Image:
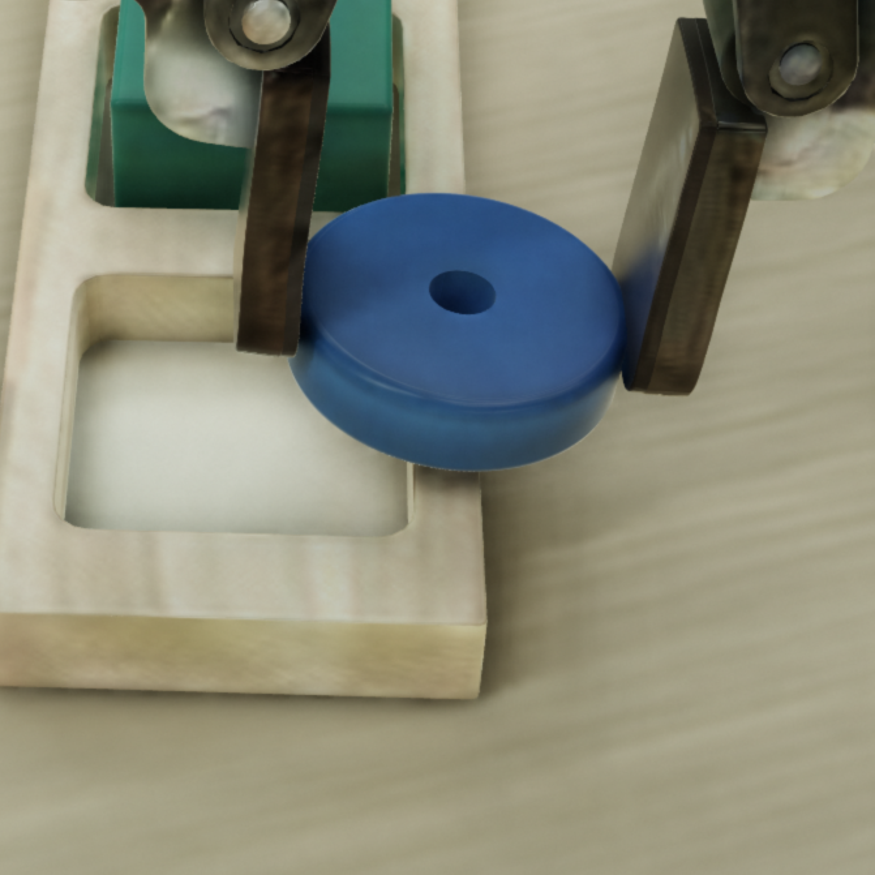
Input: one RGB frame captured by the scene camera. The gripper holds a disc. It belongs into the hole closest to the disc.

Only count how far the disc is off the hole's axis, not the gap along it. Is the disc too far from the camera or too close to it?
Too far from the camera, by 3.8 mm.
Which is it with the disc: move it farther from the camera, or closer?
Move it closer to the camera, 3.8 mm.
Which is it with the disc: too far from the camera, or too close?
Too far from the camera, 3.8 mm.
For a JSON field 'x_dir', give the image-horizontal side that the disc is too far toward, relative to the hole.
right
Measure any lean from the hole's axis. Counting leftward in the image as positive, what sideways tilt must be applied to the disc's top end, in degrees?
5°
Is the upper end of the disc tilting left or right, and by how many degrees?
Right, 5 degrees
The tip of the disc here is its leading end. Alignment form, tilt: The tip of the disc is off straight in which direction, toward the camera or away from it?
The tip is off straight by 6° toward the camera.
